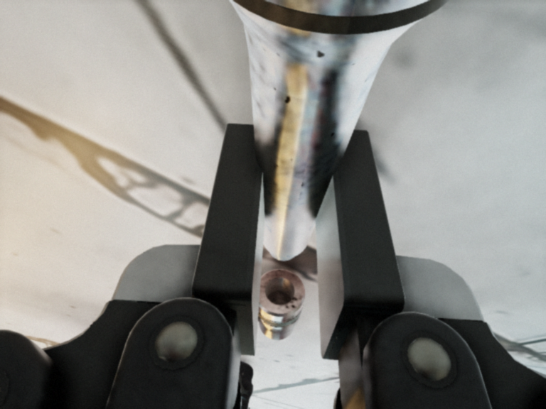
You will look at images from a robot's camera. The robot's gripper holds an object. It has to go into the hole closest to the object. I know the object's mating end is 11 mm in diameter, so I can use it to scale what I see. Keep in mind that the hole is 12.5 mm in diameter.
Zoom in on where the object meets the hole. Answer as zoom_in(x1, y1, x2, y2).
zoom_in(160, 110, 400, 350)
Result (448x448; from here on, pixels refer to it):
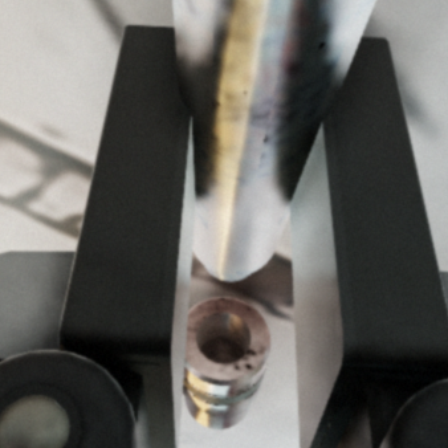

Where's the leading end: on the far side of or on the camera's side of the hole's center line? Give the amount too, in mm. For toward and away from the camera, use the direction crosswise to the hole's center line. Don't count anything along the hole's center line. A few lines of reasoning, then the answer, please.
Leading end at x=230, y=252, hole at x=223, y=337
Gap along the axis ≈ 34.5 mm
Pushed straight in, it lands at x=223, y=331
Its miss has a component of 6.1 px away from the camera
Scale that way ≈ 4.07 px/mm
Offset = 6.1 / 4.07 = 1.5 mm
Final answer: 1.5 mm to the far side

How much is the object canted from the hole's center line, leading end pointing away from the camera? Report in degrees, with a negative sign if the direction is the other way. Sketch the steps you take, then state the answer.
If it were straight, the object would be seen about 31° from end-on
It's seen about 15° from end-on
Its rear end leans 31 - 15 = 16° towards the camera, so its leading end points away from the camera
Final answer: 16
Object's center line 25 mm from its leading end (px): x=236, y=211
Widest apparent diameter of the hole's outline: 55 px
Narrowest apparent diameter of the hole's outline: 51 px
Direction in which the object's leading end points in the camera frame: [-0.01, 0.36, 0.93]
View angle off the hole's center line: 24 deg
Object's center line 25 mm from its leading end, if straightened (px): x=237, y=170
